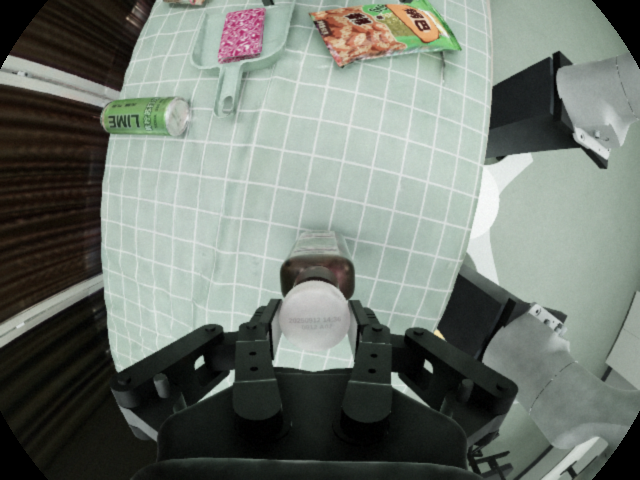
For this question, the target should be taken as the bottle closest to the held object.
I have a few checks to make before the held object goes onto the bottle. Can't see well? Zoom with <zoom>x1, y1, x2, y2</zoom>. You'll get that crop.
<zoom>260, 240, 380, 360</zoom>
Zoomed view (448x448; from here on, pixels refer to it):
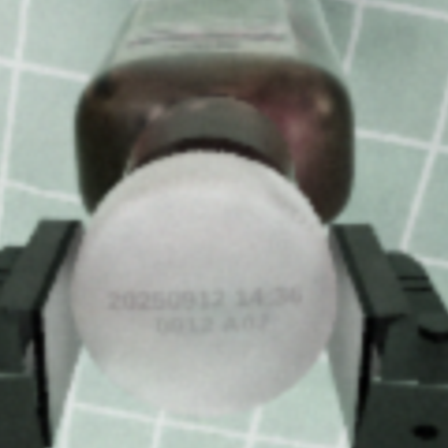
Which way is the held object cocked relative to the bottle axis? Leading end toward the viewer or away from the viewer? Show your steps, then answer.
Leading end at (205, 269)
10 mm back along its center line: (204, 294)
If it were straight, that would be at (202, 299)
The difference has a component of 5.1 px toward the viewer
At about 5.45 px/mm, that's 5.1 / 5.45 = 0.9 mm
Its tail end leans asin(0.9 / 10) = 5° that way, so its leading end points away from the viewer
=> Away
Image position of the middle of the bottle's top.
(207, 223)
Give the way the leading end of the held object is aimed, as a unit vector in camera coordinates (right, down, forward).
[-0.01, -0.11, 0.99]
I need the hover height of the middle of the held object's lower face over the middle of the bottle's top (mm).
17.4 mm
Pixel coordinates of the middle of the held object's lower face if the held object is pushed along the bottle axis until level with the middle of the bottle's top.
(209, 225)
